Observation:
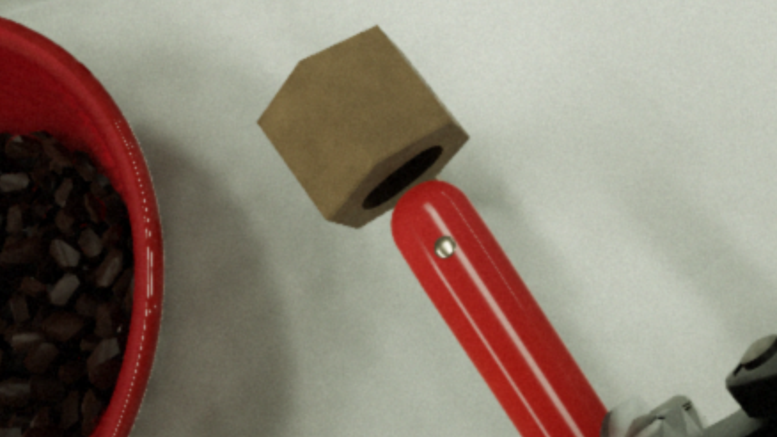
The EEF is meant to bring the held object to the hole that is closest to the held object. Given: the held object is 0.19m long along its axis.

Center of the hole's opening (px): (402, 177)
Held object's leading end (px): (412, 190)
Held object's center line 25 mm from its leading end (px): (475, 287)
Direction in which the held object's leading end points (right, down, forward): [-0.55, -0.71, 0.44]
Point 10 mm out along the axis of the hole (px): (430, 214)
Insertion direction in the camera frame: [-0.61, -0.74, 0.28]
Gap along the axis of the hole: 0.0040 m
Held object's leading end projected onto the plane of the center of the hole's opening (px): (401, 176)

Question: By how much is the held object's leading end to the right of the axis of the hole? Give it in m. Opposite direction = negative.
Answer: 0.0000

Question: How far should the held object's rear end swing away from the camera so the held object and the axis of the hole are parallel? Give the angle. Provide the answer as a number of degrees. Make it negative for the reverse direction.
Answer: 10

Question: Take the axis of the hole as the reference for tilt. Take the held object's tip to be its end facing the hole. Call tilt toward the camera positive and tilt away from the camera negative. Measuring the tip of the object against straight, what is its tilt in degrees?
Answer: -10°

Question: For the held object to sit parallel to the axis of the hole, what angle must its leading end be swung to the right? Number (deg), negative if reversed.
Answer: -3

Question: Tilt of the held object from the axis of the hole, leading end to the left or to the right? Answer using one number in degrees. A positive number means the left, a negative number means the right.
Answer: -3
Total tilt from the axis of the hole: 10°
